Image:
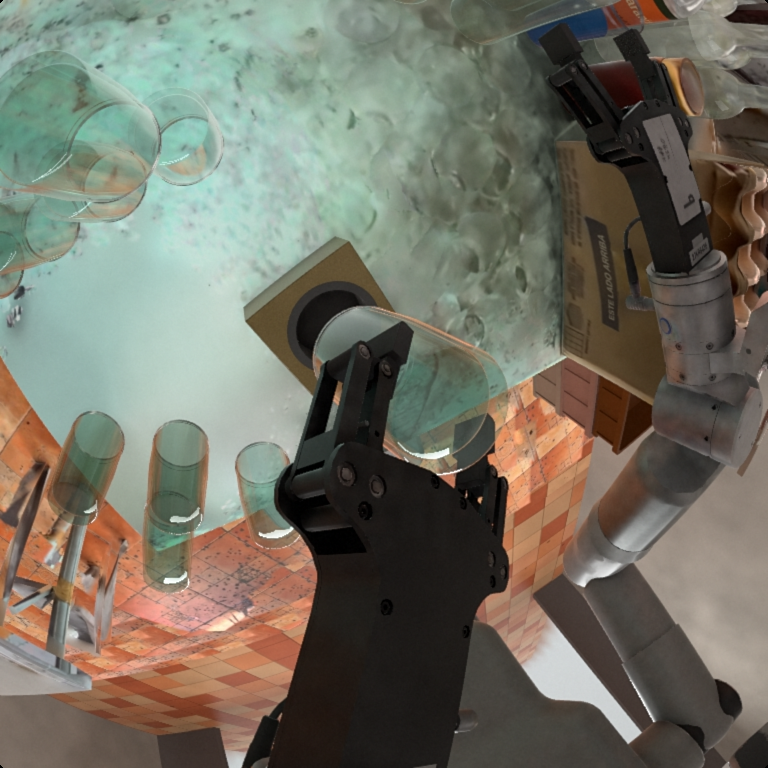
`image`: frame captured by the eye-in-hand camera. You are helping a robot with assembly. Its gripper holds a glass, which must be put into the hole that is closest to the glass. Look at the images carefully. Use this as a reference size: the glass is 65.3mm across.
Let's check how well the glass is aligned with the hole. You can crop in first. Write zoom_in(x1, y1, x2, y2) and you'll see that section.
zoom_in(160, 210, 550, 600)
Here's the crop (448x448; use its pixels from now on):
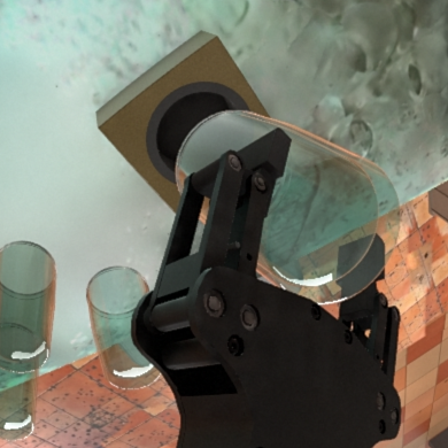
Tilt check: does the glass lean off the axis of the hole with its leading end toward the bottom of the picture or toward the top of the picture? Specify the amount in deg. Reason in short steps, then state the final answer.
Leading end at (232, 168)
50 mm back along its center line: (268, 190)
If it were straight, that would be at (269, 210)
The difference has a component of 19.2 px toward the top of the picture
At about 1.96 px/mm, that's 19.2 / 1.96 = 9.8 mm
Its rear end leans asin(9.8 / 50) = 11° that way, so its leading end points toward the bottom of the picture
Answer: down, 11 degrees
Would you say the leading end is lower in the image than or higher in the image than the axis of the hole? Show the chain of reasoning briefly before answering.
Leading end at (232, 168), hole at (201, 136)
Gap along the axis ≈ 100.4 mm
Pushed straight in, it lands at (189, 118)
Its miss has a component of 19.5 px toward the top of the picture
Scale that way ≈ 1.24 px/mm
Offset = 19.5 / 1.24 = 15.7 mm
Answer: higher
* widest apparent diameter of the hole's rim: 92 px
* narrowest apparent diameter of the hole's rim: 83 px
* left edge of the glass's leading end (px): (175, 178)
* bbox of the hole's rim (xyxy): [156, 91, 244, 178]
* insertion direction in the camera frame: [-0.37, -0.44, 0.82]
